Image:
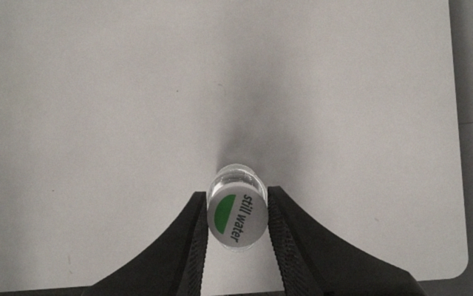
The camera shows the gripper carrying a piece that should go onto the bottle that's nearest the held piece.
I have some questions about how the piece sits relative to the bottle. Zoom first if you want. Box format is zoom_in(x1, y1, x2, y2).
zoom_in(150, 90, 310, 250)
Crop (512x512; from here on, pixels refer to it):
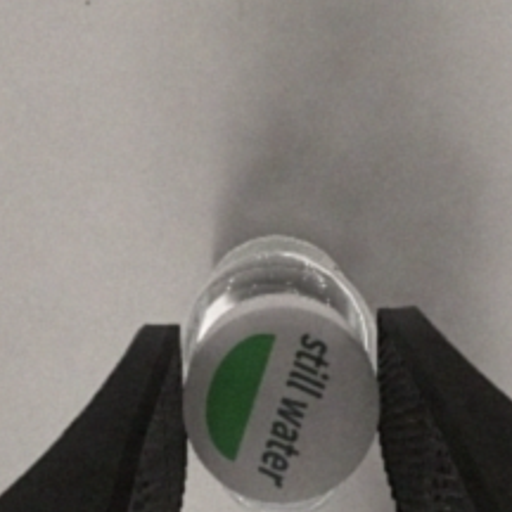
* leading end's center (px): [280, 385]
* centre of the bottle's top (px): [282, 452]
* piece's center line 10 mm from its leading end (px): [281, 403]
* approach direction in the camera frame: [-0.01, 0.01, 1.00]
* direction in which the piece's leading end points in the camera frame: [0.00, -0.01, 1.00]
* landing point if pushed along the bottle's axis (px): [280, 369]
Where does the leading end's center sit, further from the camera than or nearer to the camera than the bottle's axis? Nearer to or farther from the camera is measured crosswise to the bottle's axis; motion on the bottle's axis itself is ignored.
nearer
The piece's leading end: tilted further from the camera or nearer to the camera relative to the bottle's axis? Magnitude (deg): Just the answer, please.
1° nearer
